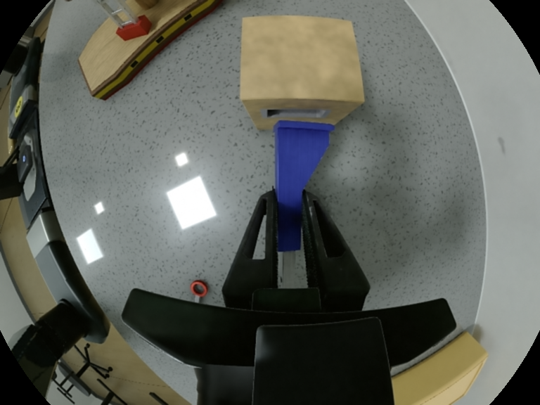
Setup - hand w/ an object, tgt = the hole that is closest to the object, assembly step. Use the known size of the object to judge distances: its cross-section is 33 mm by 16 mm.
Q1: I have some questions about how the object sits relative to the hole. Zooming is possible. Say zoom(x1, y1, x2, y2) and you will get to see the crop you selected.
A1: zoom(200, 40, 480, 320)
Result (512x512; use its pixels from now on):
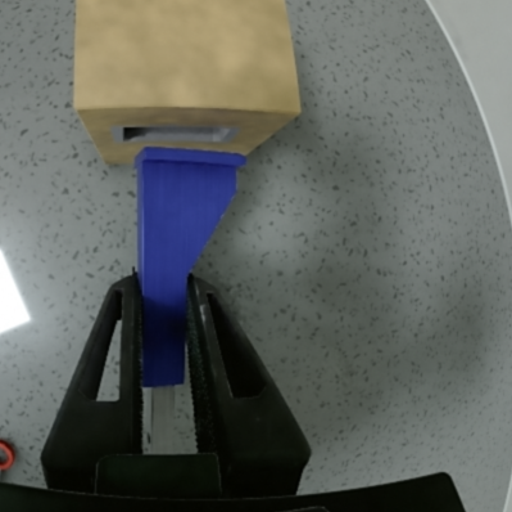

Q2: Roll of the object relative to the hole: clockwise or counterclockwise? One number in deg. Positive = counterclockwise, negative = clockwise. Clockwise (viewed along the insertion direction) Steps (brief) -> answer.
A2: Across its leading end, its midline runs from (138, 151) to (236, 158)
Matched to the hole, that would run from (137, 154) to (240, 156)
So it's rolled about 12° clockwise
Final answer: -12

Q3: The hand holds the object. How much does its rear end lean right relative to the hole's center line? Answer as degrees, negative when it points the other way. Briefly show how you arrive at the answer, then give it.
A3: Leading end at (189, 154)
50 mm back along its center line: (190, 310)
If it were straight, that would be at (191, 310)
The difference has a component of 1.3 px left
At about 3.08 px/mm, that's 1.3 / 3.08 = 0.4 mm
Its rear end leans asin(0.4 / 50) = 0° that way
Final answer: 0

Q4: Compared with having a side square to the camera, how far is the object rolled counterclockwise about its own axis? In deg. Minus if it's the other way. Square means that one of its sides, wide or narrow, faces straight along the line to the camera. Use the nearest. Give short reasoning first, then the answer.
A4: Across its leading end, its midline runs from (138, 151) to (236, 158)
Square to the camera, that would run from (138, 155) to (241, 155)
So it's rolled about 20° clockwise
Final answer: -20

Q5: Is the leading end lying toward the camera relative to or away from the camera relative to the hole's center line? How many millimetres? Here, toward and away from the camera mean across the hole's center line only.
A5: 1.2 mm toward

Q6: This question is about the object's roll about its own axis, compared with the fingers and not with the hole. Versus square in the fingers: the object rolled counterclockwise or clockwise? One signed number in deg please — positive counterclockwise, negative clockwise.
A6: -12

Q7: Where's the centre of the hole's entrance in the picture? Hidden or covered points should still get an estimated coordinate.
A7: (174, 134)

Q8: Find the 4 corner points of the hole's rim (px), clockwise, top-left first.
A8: (120, 127), (231, 128), (220, 141), (123, 141)

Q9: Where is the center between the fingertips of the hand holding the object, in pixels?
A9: (161, 292)

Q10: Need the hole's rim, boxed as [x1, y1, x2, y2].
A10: [120, 127, 231, 141]

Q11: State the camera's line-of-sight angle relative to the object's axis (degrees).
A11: 78
